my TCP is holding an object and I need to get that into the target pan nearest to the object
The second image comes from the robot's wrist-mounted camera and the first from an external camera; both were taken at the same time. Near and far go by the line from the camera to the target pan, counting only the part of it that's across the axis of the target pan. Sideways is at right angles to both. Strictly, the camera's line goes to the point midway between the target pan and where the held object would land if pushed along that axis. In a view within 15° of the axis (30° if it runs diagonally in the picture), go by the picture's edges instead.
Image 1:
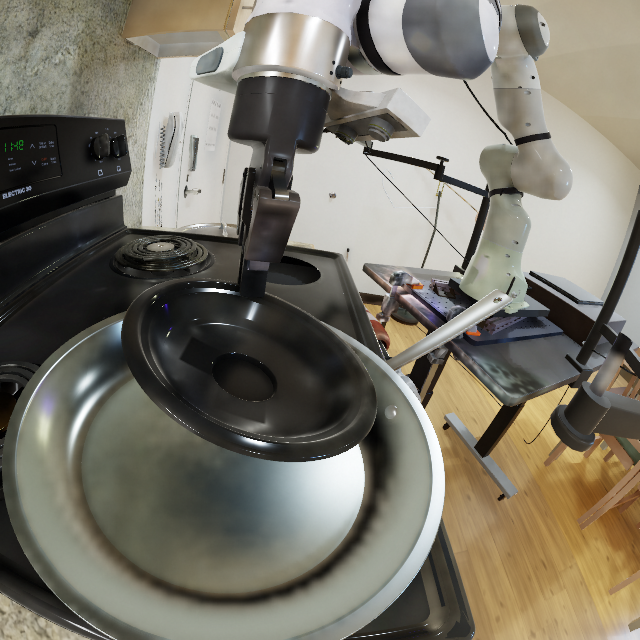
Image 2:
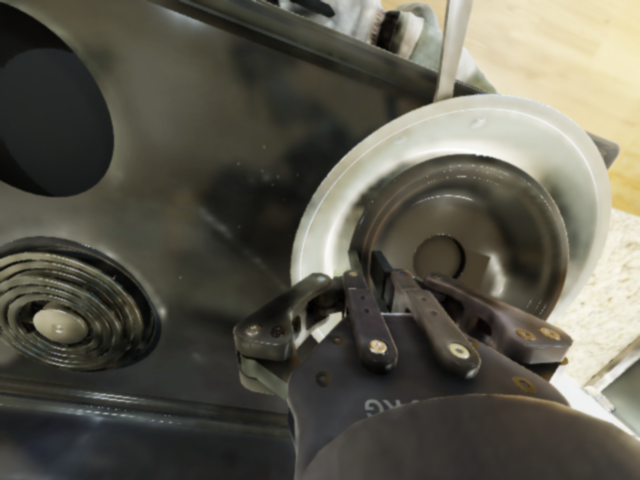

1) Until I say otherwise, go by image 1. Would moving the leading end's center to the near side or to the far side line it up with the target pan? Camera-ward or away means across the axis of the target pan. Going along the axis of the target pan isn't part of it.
near side

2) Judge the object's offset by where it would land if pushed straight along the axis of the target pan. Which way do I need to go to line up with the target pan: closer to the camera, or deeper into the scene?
Closer to the camera.

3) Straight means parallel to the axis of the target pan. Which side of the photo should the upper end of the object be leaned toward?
The left.

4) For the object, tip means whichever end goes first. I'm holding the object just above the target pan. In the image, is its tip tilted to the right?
No

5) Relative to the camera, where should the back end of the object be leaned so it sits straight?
Toward the camera

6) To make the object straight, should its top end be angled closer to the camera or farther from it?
It should be angled closer to the camera.
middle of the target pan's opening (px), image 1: (224, 408)
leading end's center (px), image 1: (242, 380)
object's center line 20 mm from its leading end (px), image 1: (251, 359)
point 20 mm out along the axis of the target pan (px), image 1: (224, 387)
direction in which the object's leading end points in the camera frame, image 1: [-0.43, 0.83, 0.36]
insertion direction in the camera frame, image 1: [-0.18, 0.86, 0.48]
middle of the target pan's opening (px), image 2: (446, 269)
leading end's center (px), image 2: (436, 259)
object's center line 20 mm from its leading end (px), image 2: (449, 264)
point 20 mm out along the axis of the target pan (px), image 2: (458, 279)
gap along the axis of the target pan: 8.5 mm
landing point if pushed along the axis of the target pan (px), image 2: (431, 256)
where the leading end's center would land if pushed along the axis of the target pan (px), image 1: (242, 389)
